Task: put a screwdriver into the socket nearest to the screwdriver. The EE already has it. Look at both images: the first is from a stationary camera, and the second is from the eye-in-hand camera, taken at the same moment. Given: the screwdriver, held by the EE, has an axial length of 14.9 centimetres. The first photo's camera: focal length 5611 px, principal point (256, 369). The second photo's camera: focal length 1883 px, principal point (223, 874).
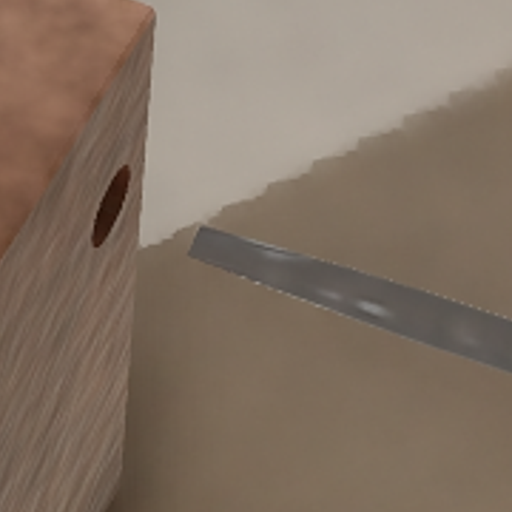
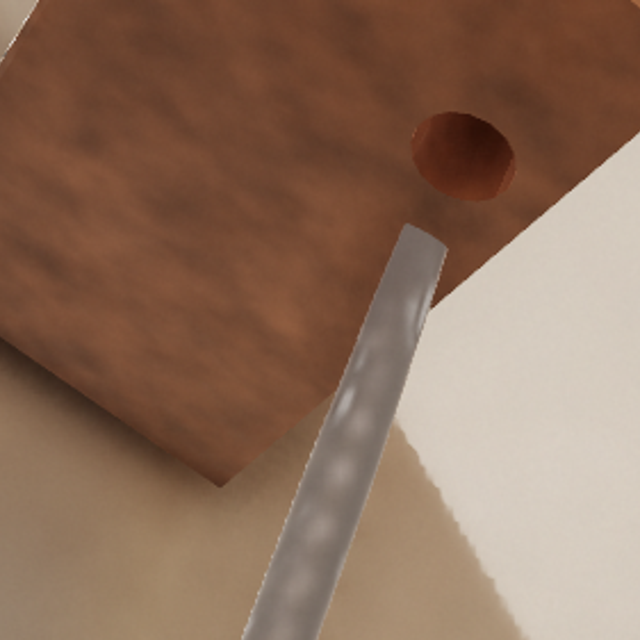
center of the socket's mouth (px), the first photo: (111, 206)
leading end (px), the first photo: (194, 240)
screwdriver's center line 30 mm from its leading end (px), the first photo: (479, 336)
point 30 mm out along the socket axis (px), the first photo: (388, 315)
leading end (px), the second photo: (426, 236)
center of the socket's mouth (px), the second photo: (463, 157)
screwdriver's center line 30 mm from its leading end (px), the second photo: (316, 537)
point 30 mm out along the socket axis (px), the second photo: (339, 434)
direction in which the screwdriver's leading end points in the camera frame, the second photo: [0.31, -0.87, 0.39]
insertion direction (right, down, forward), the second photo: [0.36, -0.84, 0.40]
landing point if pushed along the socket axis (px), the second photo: (461, 156)
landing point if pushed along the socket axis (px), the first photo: (110, 207)

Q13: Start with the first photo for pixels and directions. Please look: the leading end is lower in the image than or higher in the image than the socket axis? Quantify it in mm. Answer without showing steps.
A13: lower, 0.1 mm

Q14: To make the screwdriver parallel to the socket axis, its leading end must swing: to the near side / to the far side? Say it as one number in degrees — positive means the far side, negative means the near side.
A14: 1

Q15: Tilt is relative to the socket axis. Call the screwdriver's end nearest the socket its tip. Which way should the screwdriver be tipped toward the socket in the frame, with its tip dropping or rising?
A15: rising

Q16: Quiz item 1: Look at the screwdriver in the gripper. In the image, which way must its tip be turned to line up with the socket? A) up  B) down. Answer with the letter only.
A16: A
